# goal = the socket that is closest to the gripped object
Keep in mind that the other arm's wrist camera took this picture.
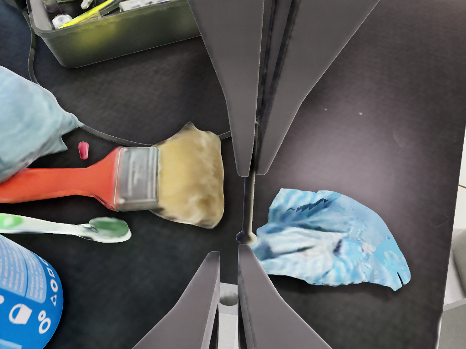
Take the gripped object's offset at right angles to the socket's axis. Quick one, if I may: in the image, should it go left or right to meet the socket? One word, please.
left
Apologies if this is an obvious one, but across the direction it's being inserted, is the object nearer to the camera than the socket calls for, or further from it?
further
